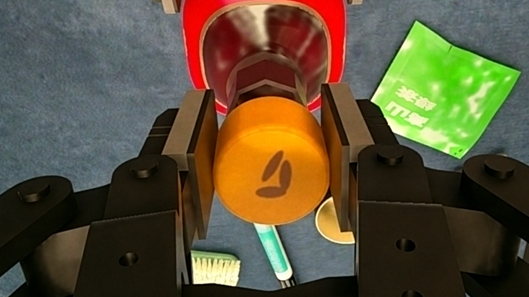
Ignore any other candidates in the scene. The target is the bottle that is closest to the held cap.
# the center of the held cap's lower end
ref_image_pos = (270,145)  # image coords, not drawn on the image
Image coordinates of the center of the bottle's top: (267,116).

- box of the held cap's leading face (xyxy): [216, 96, 323, 190]
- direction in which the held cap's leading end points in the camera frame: [-0.04, -0.43, 0.90]
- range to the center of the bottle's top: 14.9 cm
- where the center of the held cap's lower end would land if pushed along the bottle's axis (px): (269,122)
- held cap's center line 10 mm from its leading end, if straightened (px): (271,166)
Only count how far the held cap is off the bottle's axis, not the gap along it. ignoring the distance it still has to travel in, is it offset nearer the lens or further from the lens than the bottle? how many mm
further from the lens, 2 mm
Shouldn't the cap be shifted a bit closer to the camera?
Yes
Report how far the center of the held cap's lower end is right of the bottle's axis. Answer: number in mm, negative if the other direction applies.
1
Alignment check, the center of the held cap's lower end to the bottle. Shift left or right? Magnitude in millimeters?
left, 1 mm
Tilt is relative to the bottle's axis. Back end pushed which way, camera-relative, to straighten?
Away from the camera.
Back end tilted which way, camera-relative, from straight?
Toward the camera.
